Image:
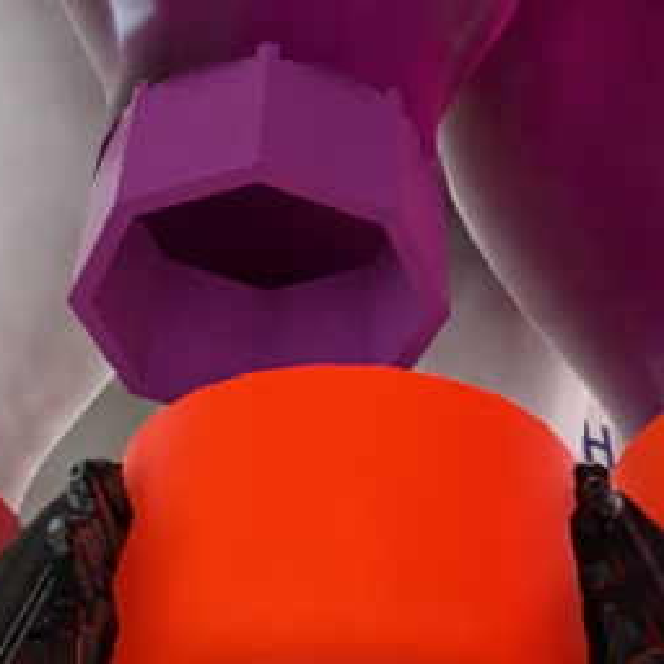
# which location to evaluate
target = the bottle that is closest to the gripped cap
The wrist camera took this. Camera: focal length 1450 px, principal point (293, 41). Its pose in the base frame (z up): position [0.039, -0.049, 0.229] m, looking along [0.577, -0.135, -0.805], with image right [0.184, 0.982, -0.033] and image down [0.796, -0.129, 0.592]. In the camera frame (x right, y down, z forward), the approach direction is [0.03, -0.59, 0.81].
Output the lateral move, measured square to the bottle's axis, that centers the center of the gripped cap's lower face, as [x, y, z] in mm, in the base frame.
[-11.6, -4.2, 0.0]
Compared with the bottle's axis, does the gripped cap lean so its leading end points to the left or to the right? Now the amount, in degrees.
0°
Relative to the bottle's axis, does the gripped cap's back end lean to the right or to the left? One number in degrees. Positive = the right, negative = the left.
0
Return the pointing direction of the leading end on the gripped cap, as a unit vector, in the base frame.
[-0.14, 0.03, -0.99]
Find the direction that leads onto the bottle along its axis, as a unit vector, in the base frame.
[0.00, 0.00, -1.00]
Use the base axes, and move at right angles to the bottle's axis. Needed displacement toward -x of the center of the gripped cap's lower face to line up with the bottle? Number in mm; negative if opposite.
11.6
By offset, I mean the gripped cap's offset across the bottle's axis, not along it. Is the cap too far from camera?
Yes
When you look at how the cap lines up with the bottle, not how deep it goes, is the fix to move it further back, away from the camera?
No
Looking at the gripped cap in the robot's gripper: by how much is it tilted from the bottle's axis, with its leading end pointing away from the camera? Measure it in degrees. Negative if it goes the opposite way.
-8
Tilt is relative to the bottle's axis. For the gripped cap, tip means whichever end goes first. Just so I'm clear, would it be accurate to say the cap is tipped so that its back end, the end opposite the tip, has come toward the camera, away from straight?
No
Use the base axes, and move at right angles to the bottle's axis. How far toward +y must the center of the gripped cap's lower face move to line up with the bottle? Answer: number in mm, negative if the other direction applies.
-4.2
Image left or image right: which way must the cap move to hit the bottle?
Image left
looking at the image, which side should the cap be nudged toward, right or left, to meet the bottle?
left
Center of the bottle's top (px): (257, 308)
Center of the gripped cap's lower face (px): (349, 493)
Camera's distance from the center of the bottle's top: 9.6 cm
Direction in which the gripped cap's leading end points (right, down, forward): [0.04, -0.70, 0.71]
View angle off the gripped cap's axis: 62°
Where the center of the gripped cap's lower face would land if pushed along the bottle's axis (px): (349, 418)
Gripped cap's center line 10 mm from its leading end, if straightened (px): (349, 633)
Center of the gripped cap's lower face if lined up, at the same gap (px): (251, 382)
